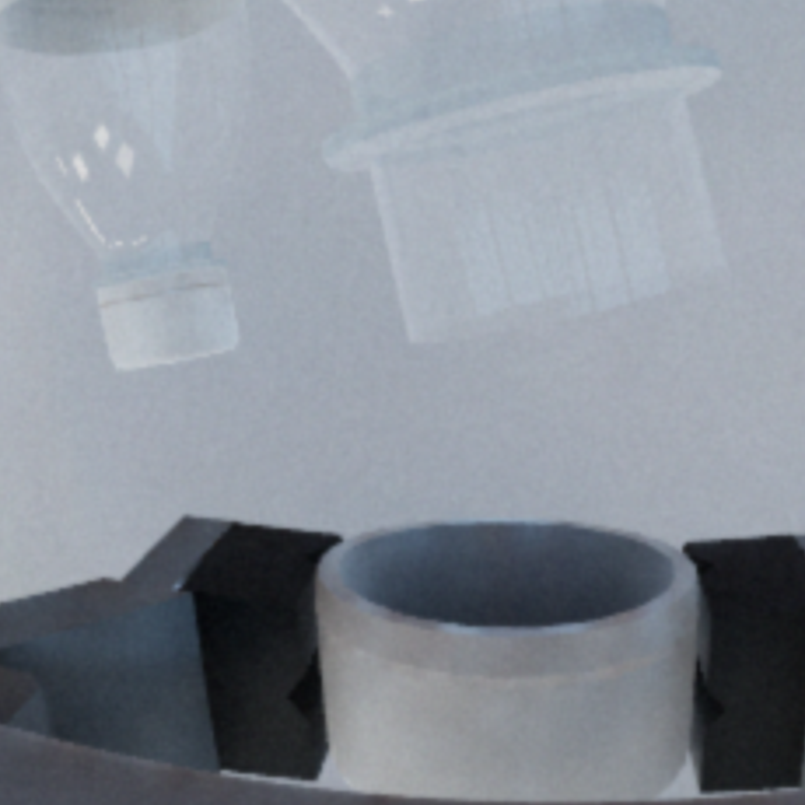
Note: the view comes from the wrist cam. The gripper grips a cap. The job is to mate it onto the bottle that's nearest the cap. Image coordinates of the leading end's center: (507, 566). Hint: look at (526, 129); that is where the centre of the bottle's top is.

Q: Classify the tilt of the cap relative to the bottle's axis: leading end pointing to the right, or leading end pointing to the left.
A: right
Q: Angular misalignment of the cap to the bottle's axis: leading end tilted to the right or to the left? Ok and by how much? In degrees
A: right, 14.3°
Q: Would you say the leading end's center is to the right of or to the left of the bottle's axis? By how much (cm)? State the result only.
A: left, 1.02 cm
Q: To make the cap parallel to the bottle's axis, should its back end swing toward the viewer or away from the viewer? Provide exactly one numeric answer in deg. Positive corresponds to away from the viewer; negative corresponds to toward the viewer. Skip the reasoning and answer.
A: 0.2
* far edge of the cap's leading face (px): (503, 517)
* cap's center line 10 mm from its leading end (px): (507, 673)
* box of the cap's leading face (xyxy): [315, 517, 698, 638]
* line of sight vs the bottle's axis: 83.6°
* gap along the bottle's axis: 3.48 cm
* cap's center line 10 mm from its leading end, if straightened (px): (537, 670)
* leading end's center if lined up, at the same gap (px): (627, 537)
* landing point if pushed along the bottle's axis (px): (404, 157)
